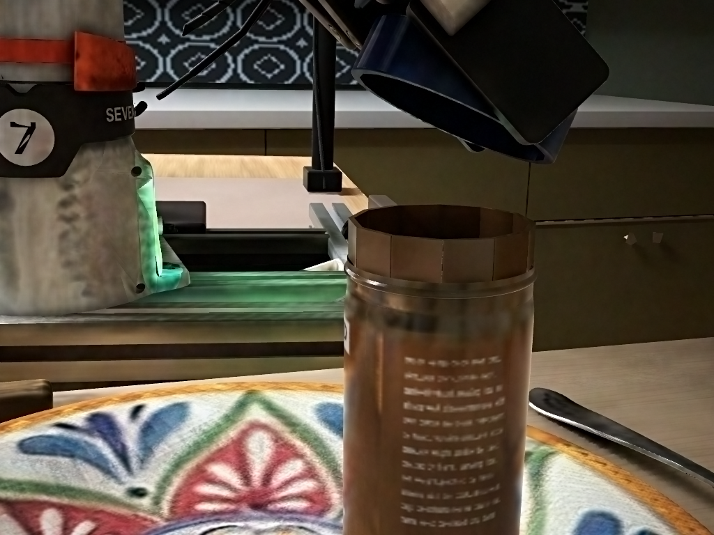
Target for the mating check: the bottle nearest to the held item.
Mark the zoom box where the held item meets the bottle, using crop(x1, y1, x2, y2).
crop(280, 0, 620, 340)
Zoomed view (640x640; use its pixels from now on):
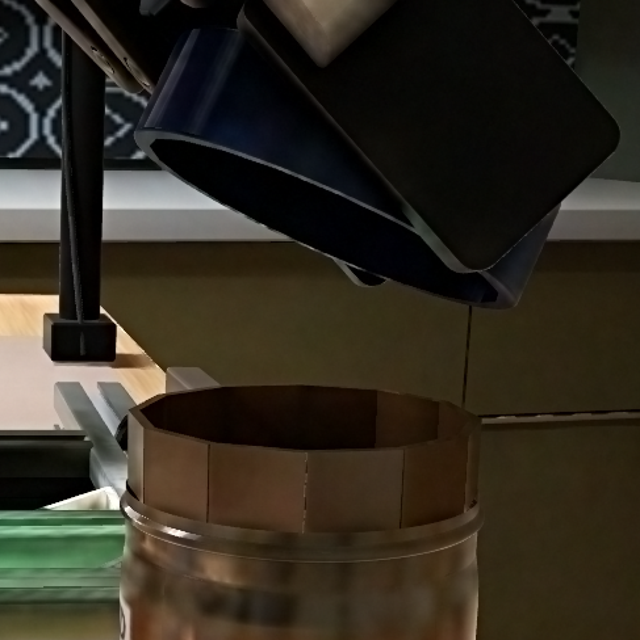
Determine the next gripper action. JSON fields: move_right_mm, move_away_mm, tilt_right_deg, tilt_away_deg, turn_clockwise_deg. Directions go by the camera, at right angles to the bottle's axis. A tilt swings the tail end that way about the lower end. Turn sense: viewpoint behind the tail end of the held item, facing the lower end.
{"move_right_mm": -1.1, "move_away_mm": 2.2, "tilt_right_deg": -22, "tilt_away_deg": -13, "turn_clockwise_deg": 0}
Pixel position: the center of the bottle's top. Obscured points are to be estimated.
[304, 411]
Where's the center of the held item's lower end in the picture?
[322, 223]
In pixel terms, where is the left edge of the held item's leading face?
[134, 141]
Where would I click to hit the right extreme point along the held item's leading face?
[515, 307]
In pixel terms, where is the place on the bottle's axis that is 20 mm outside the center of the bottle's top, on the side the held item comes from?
[312, 254]
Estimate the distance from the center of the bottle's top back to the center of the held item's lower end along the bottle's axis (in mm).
24 mm
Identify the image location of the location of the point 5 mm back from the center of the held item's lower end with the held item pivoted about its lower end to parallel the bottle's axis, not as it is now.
[324, 182]
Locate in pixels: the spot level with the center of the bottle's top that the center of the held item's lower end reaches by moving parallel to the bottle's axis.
[312, 415]
